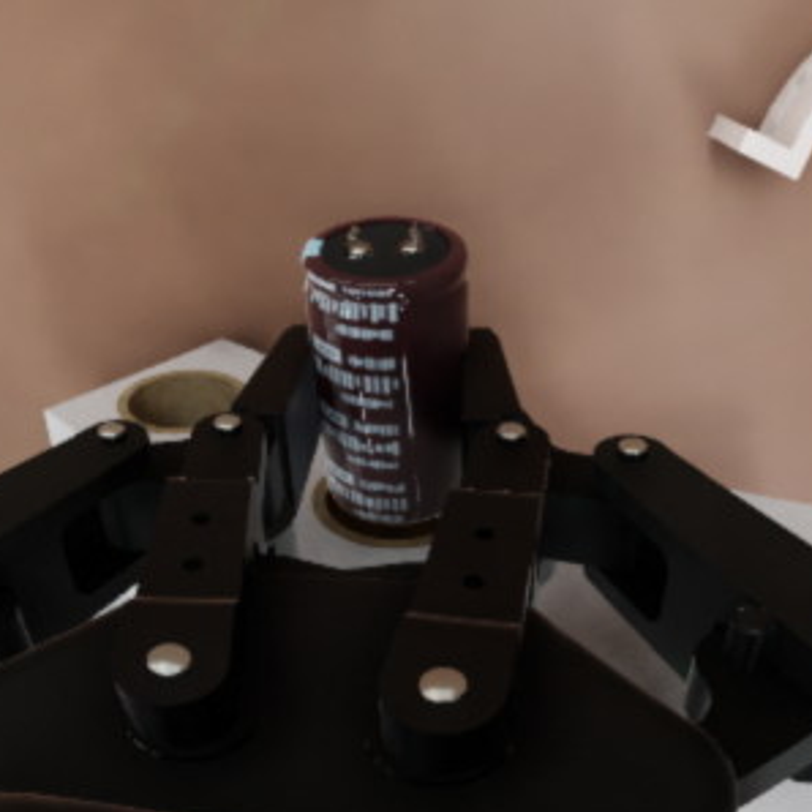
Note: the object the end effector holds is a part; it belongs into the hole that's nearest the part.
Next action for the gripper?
Tilt the part's back end 8° further from the camera, pivoting on its leading end. Then slide it straight in.
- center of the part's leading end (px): (397, 478)
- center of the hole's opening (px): (398, 495)
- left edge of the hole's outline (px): (325, 497)
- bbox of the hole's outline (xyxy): [325, 457, 471, 539]
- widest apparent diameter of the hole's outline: 146 px
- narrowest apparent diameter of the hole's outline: 82 px
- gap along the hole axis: 5.2 mm
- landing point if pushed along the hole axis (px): (398, 496)
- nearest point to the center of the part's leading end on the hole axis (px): (397, 478)
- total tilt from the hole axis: 8°
